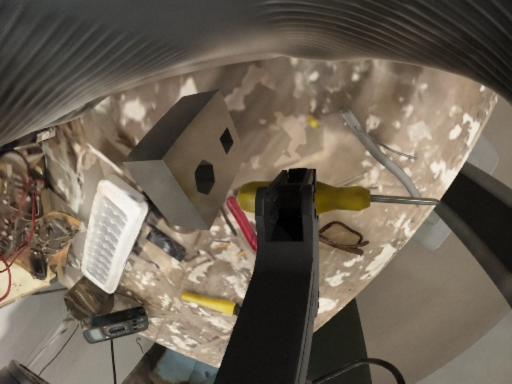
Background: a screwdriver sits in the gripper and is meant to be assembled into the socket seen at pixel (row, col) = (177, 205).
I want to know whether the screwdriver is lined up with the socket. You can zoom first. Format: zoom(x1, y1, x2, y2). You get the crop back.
zoom(170, 70, 410, 310)
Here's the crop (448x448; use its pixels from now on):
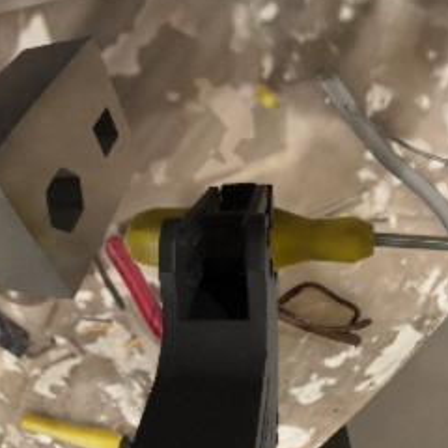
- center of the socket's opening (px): (65, 200)
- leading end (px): (131, 239)
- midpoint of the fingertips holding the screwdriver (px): (252, 232)
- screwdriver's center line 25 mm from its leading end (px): (188, 239)
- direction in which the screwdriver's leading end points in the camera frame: [-0.94, 0.00, 0.35]
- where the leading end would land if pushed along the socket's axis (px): (89, 236)

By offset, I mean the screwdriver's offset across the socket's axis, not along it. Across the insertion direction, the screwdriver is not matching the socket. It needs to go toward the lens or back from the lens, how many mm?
Toward the lens, 19.2 mm.

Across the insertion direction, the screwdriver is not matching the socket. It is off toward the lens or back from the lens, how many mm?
Back from the lens, 19.2 mm.

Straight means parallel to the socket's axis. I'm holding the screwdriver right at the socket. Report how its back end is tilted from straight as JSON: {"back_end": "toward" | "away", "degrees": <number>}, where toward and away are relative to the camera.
{"back_end": "away", "degrees": 2.6}

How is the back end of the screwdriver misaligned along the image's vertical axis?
Tilted up

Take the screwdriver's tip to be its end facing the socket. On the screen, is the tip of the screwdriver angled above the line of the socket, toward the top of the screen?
No
